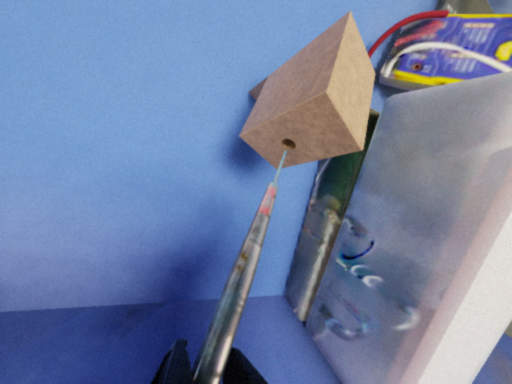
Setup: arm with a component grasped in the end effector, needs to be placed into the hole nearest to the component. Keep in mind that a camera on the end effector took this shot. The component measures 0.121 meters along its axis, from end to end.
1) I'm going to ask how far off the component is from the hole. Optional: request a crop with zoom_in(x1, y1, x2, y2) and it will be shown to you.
zoom_in(230, 120, 330, 220)
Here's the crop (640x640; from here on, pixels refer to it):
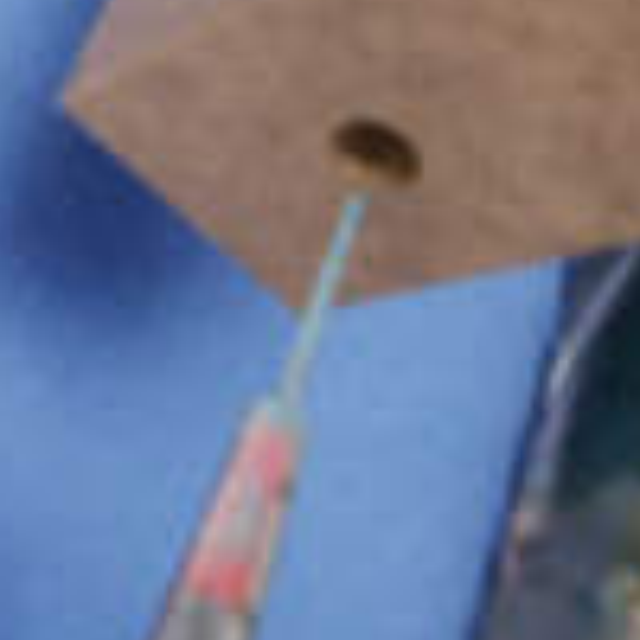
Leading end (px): [357, 200]
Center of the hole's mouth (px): [376, 154]
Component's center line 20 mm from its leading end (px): [277, 427]
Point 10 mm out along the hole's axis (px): [337, 264]
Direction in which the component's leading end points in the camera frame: [0.34, -0.86, 0.37]
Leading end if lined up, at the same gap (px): [367, 179]
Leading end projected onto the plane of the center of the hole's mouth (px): [366, 176]
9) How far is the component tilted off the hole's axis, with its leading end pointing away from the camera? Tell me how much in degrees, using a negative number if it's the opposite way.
1
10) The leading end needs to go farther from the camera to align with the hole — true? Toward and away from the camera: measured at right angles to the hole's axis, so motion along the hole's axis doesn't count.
No
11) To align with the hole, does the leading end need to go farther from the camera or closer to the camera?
Closer
